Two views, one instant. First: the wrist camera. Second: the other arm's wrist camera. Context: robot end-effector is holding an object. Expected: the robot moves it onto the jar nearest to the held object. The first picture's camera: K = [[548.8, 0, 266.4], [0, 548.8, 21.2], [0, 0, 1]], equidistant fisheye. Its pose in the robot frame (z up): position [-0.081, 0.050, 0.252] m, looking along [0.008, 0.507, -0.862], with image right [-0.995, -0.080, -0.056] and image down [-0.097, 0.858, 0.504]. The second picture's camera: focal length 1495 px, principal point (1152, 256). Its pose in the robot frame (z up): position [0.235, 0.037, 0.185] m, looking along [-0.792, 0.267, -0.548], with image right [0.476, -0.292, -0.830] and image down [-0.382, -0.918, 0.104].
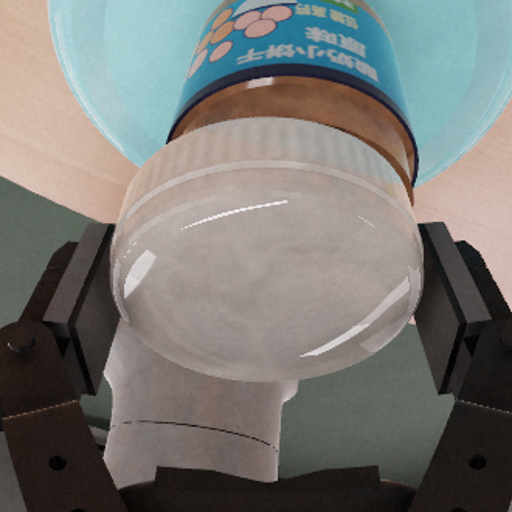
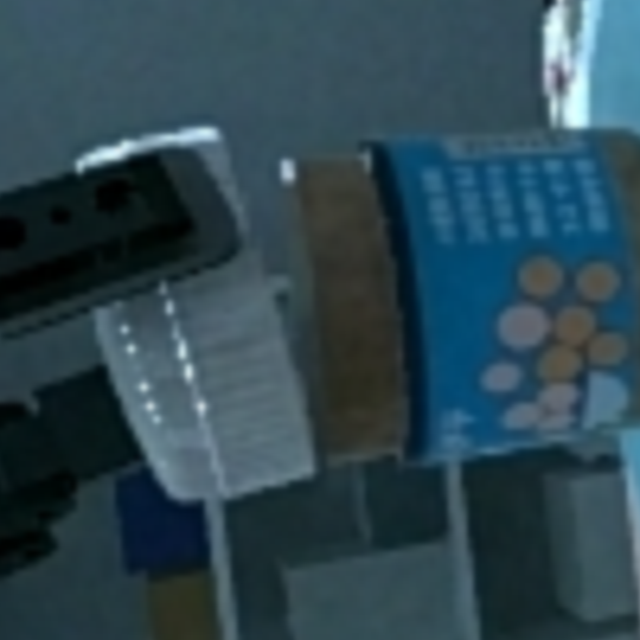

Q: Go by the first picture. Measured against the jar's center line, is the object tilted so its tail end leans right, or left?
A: right
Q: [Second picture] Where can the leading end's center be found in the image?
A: (266, 302)
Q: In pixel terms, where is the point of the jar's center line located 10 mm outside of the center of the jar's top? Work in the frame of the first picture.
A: (288, 245)
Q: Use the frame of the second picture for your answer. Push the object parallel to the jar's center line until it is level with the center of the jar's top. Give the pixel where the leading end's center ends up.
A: (304, 298)
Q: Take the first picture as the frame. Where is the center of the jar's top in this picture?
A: (289, 213)
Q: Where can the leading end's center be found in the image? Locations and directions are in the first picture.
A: (266, 234)
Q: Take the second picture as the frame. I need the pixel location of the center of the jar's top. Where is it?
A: (304, 312)
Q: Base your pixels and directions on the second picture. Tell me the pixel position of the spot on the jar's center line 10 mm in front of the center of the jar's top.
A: (246, 318)
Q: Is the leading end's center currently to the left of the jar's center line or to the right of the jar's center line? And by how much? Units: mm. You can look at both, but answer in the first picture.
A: left, 5.3 mm
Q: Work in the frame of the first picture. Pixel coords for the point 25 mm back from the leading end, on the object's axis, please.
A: (267, 317)
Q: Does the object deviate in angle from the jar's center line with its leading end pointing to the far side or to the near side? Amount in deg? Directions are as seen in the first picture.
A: far side, 7 degrees
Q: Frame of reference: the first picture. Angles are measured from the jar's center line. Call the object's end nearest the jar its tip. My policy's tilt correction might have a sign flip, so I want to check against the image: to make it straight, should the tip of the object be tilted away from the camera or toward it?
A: The tip should be tilted toward the camera.
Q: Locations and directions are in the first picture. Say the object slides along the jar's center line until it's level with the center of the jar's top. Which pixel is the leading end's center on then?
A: (268, 214)
